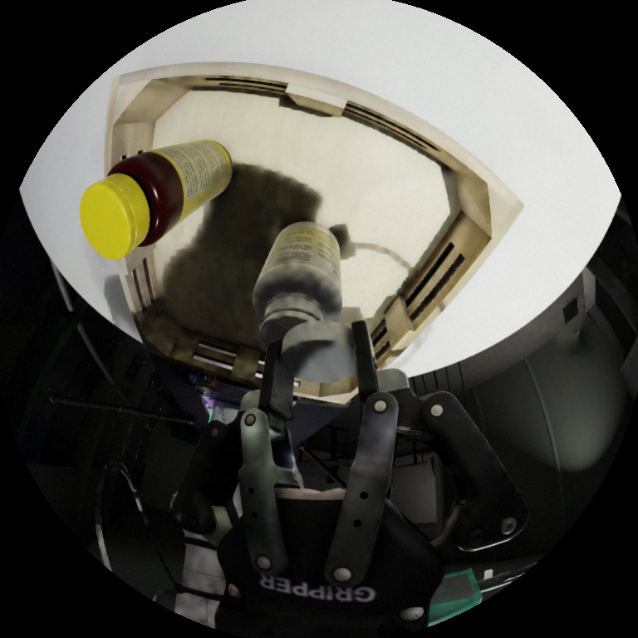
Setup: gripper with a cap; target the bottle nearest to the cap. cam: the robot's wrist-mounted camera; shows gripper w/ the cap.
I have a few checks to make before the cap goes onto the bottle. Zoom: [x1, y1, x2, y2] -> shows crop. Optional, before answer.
[200, 230, 410, 440]
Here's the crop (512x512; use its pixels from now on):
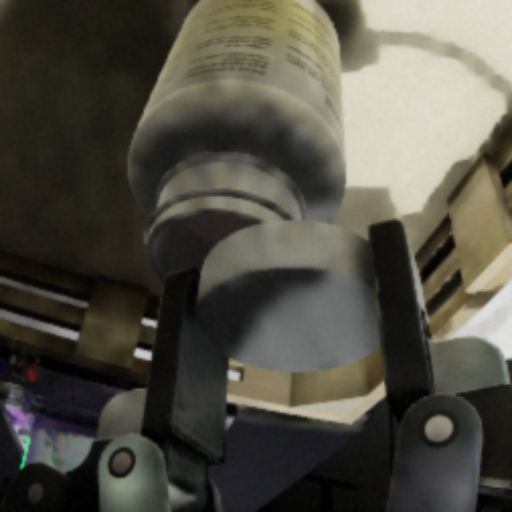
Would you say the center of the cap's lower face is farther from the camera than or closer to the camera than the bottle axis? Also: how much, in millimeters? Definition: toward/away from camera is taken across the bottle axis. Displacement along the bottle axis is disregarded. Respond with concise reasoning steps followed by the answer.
Leading end at x=295, y=284, bottle at x=221, y=263
Gap along the axis ≈ 6.1 mm
Pushed straight on, it lands at x=296, y=262
Its miss has a component of 9.6 px closer to the camera
Scale that way ≈ 2.84 px/mm
Offset = 9.6 / 2.84 = 3.4 mm
Answer: 3.4 mm closer
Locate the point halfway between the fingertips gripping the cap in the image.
x=292, y=268
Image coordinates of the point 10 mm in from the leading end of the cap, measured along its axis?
x=294, y=323
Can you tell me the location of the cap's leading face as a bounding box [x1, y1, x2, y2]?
[201, 219, 390, 333]
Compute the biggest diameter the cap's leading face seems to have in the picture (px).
190
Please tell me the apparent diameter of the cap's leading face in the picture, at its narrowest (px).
114
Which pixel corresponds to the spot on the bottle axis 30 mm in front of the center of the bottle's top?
x=202, y=383
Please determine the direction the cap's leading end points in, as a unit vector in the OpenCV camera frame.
[0.03, -0.72, 0.69]
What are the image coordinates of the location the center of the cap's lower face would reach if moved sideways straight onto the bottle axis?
x=217, y=285
